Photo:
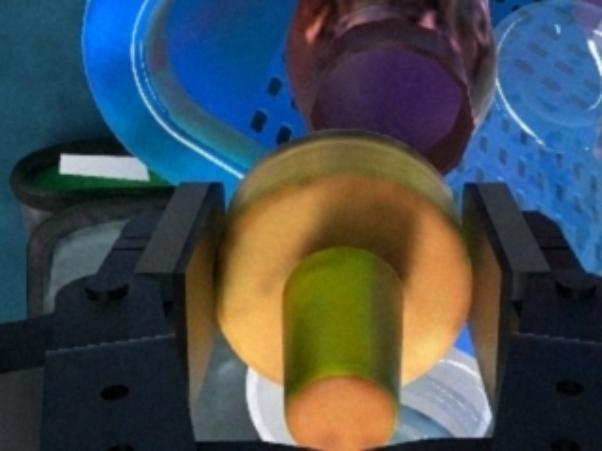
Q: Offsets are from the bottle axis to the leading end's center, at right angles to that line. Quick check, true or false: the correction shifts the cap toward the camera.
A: True
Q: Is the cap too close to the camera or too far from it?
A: Too far
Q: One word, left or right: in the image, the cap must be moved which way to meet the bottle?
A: right
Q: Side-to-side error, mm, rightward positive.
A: -7 mm
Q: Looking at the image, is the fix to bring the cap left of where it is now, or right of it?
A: The fix is to bring it right.
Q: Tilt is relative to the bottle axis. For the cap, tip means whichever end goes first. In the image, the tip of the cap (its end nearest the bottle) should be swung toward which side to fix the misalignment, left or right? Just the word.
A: right
